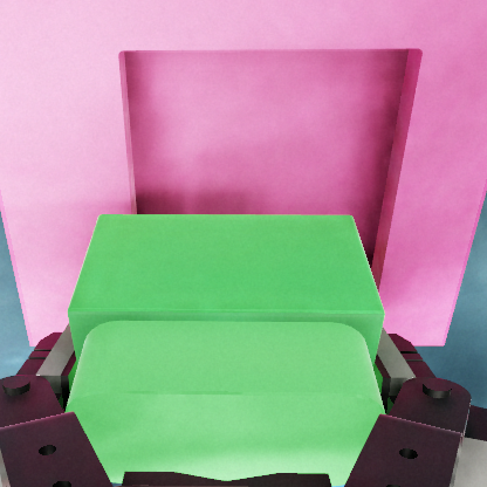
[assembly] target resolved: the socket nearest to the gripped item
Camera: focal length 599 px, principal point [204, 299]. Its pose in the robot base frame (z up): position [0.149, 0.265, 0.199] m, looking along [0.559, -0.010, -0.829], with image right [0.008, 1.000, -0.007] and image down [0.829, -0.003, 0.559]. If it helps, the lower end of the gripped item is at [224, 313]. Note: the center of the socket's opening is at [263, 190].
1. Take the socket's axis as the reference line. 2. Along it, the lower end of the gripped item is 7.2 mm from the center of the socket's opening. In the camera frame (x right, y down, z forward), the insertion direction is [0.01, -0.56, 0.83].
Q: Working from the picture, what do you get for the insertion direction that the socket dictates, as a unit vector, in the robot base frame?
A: [0.00, 0.00, -1.00]

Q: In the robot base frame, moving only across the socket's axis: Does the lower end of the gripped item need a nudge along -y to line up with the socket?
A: No

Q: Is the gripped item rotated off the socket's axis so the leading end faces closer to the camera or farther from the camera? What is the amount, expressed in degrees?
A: Closer, 4°

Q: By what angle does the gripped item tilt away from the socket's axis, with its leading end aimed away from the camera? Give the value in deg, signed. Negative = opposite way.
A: -4

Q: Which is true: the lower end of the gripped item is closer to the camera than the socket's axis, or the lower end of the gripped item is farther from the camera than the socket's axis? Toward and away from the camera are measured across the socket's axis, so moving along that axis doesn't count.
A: Farther

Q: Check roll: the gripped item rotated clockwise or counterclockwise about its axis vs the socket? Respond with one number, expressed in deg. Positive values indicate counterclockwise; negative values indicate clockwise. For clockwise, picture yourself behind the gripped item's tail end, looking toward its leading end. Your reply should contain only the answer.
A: 0

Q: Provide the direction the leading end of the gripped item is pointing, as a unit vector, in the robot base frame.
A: [-0.07, 0.02, -1.00]

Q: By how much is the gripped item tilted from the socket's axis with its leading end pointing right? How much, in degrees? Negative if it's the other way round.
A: 2

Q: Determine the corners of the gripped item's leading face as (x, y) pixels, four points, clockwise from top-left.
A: [97, 214], [353, 215], [325, 393], [122, 390]

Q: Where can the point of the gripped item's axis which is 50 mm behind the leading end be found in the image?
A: [223, 464]

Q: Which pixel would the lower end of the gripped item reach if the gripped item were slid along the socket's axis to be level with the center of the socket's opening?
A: [223, 298]
